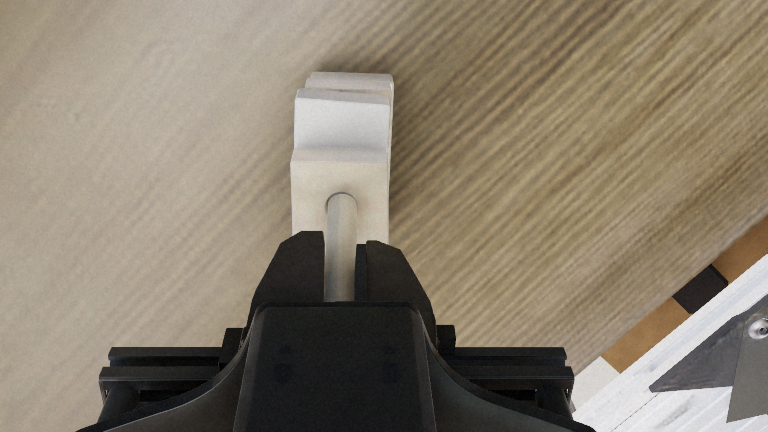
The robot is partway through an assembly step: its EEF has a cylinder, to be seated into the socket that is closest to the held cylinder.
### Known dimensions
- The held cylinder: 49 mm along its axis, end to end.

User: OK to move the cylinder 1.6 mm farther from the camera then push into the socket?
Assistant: No. Swing the cylinder's tail end 15° closer to the camera, pivoting on its leading end. Then make that move, and slide it straight in.

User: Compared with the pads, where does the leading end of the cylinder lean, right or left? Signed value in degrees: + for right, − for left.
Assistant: 0
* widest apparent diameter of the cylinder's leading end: 29 px
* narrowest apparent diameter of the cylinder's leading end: 23 px
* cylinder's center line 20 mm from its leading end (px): (341, 247)
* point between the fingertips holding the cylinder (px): (340, 271)
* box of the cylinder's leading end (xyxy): [327, 193, 356, 217]
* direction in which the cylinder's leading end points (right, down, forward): [-0.03, -0.60, 0.80]
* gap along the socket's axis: 2.8 mm
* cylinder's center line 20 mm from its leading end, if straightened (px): (341, 231)
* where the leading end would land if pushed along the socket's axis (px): (342, 202)
